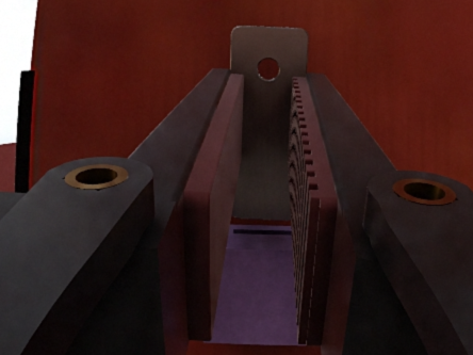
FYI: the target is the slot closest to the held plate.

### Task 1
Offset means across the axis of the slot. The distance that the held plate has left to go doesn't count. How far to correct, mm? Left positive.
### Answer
-2.1 mm
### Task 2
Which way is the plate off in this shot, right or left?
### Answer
It's off to the left.
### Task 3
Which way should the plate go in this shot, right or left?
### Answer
It should go right.
